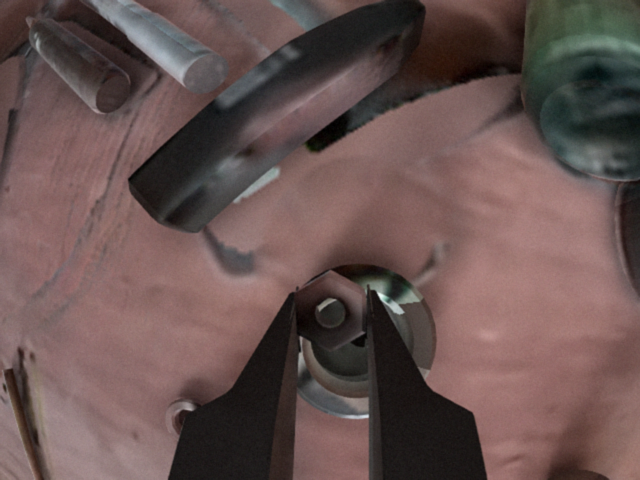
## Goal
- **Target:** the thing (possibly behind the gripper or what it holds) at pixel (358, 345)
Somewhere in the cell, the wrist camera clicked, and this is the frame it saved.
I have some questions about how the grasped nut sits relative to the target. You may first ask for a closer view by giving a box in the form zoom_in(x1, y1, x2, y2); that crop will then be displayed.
zoom_in(210, 140, 540, 470)
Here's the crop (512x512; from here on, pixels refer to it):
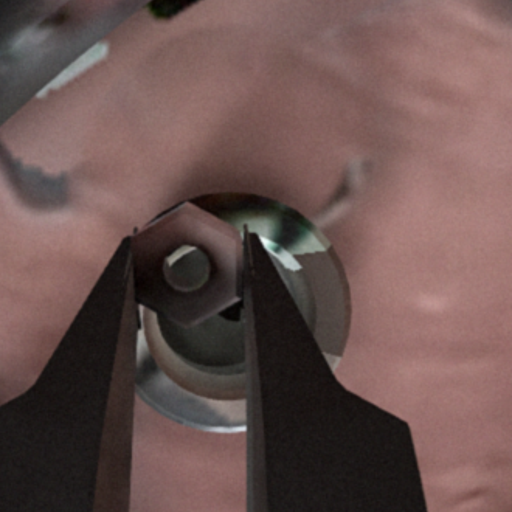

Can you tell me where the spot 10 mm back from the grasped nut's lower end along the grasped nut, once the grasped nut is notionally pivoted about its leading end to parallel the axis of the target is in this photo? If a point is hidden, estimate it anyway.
[185, 260]

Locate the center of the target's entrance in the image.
[230, 318]

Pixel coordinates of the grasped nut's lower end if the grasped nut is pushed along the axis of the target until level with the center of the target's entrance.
[188, 255]

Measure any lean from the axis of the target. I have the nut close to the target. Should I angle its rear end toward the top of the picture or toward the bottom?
Top

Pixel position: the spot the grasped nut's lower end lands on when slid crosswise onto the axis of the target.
[231, 321]

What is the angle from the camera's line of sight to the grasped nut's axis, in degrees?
10°

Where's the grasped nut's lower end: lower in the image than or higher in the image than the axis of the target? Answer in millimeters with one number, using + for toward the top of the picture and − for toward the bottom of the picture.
9.4

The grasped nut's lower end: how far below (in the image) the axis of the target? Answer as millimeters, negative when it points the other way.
-9.4

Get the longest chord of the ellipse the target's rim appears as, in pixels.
170 px

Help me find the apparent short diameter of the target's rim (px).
163 px

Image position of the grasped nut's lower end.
[188, 256]

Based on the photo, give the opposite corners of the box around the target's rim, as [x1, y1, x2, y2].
[145, 233, 314, 398]
